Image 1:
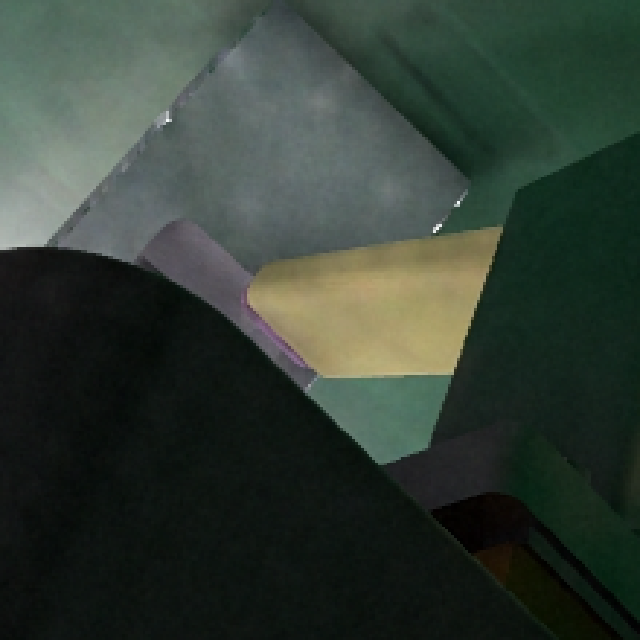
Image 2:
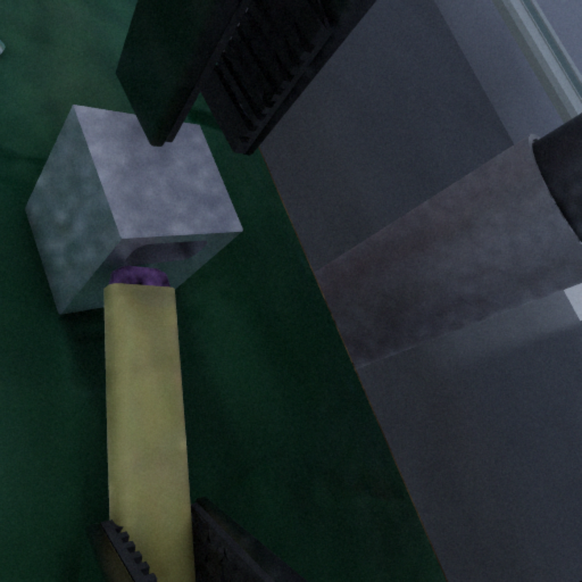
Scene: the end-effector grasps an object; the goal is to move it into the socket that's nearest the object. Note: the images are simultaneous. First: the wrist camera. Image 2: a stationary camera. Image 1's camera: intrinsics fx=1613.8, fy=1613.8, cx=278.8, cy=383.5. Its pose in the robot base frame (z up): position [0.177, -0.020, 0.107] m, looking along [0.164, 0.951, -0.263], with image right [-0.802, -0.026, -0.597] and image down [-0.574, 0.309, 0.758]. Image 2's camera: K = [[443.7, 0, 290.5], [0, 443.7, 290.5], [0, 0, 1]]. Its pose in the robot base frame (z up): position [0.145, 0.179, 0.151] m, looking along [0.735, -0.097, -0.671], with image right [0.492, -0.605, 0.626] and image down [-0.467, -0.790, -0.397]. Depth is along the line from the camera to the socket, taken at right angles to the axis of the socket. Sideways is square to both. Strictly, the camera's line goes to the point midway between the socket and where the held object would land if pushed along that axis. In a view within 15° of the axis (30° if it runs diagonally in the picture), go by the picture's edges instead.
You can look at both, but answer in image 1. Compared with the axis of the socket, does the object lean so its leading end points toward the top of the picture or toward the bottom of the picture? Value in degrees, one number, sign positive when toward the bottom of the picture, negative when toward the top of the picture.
-9

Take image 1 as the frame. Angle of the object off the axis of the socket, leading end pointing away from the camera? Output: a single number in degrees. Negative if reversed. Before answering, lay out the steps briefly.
Leading end at (277, 322)
30 mm back along its center line: (405, 310)
If it were straight, that would be at (351, 295)
The difference has a component of 47.3 px further from the camera
At about 7.23 px/mm, that's 47.3 / 7.23 = 6.5 mm
Its tail end leans asin(6.5 / 30) = 13° that way, so its leading end points nearer to the camera
Answer: -13

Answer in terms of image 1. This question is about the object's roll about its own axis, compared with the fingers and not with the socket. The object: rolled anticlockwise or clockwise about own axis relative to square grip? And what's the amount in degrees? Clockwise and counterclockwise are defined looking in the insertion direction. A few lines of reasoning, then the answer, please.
Across its leading end, its midline runs from (241, 287) to (312, 357)
Square in the fingers, that would run from (241, 287) to (312, 357)
So it's rolled about 0°
Answer: 0 degrees

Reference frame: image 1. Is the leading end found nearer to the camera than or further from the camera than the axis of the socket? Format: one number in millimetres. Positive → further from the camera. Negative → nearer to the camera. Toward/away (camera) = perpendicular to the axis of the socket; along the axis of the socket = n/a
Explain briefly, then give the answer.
Image 1: leading end at (277, 322), socket at (213, 300)
Image 2: leading end at (139, 269), socket at (167, 252)
Let g be the gap along the axis, d the offset away from image 1's camera, and s the offset downward in image 1
s ≈ 6.5 mm
In image 1 it looks 7.0 mm out along the axis: 0.3 g + 0.95 d - 0.04 s = 7.0
In image 2 it looks 2.0 mm out along the axis: 0.94 g + 0.17 d - 0.3 s = 2.0
Solving: g = 3.0 mm, d = 6.7 mm
Answer: +6.7

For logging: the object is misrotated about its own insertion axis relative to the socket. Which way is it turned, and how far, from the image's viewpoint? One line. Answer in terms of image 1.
counterclockwise 3 degrees
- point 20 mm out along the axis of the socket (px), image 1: (255, 280)
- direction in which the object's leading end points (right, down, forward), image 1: [-0.55, 0.02, 0.83]
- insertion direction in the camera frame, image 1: [-0.32, 0.08, 0.95]
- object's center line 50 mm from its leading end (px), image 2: (148, 450)
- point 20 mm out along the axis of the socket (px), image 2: (190, 313)
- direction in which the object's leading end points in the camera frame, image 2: [-0.13, -0.96, 0.26]
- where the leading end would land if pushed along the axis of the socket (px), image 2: (136, 260)
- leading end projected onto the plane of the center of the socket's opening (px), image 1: (270, 325)

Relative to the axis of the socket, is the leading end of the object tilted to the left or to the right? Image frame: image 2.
right

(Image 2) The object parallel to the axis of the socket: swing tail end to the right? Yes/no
yes
